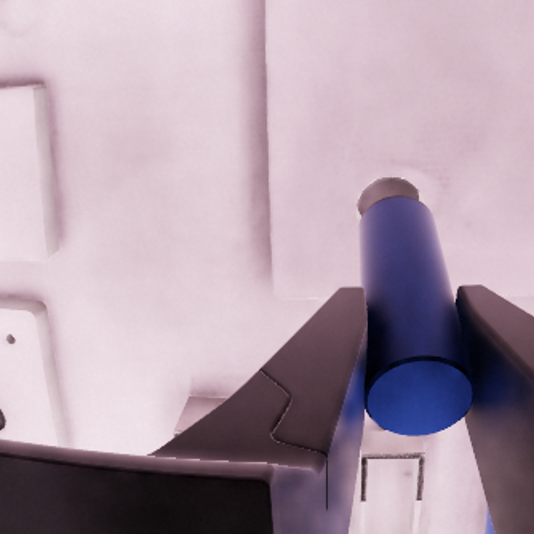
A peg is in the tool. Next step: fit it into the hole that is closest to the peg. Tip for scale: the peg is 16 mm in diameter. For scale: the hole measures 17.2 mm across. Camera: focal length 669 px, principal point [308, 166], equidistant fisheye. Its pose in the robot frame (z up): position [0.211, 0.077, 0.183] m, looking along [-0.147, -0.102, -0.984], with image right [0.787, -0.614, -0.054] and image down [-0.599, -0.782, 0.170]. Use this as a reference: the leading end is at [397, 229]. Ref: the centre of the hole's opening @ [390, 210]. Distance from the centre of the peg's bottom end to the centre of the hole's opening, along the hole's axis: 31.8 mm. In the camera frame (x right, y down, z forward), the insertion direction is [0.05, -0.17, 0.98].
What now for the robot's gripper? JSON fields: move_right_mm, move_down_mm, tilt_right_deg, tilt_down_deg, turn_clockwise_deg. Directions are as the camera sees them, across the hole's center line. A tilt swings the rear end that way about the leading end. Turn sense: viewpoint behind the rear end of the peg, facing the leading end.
{"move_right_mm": 0.9, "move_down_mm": 3.7, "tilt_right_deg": 0, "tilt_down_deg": -14, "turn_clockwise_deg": 0}
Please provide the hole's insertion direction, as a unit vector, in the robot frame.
[0.00, 0.00, -1.00]
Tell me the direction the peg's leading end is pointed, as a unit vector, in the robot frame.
[0.14, 0.19, -0.97]
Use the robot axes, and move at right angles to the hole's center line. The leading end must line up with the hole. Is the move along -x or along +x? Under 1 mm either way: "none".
-x
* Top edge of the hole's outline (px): [391, 176]
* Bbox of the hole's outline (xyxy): [356, 176, 424, 243]
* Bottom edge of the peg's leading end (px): [395, 262]
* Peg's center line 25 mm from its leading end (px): [406, 299]
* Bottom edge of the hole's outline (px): [389, 243]
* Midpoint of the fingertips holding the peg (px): [400, 315]
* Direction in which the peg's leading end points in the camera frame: [0.05, -0.40, 0.91]
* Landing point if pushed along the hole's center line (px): [387, 196]
